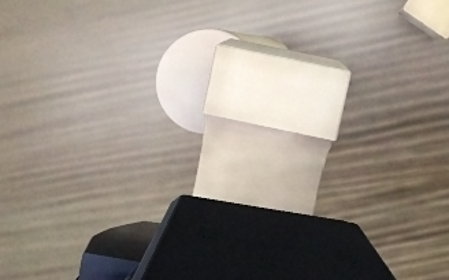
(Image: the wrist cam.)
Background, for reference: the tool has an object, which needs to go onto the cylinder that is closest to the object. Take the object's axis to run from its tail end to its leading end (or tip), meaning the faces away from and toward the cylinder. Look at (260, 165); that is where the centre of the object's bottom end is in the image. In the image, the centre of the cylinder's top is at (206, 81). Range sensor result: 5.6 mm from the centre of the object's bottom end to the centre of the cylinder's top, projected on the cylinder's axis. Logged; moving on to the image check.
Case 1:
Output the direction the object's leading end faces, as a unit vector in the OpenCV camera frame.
[0.07, -0.07, 1.00]
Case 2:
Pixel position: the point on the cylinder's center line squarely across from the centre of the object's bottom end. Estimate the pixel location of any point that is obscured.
(201, 83)
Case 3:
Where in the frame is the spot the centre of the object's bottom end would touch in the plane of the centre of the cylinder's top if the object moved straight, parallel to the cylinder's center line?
(263, 160)
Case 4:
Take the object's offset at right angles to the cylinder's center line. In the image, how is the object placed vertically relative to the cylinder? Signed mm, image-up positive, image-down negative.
-21.2 mm
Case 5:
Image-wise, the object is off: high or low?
Low
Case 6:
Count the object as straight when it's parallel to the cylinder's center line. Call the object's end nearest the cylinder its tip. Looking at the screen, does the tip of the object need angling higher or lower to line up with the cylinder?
Lower
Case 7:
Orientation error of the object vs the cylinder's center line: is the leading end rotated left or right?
Left
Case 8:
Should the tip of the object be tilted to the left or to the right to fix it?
The tip should be tilted to the right.
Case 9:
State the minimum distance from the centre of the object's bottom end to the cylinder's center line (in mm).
26.4 mm
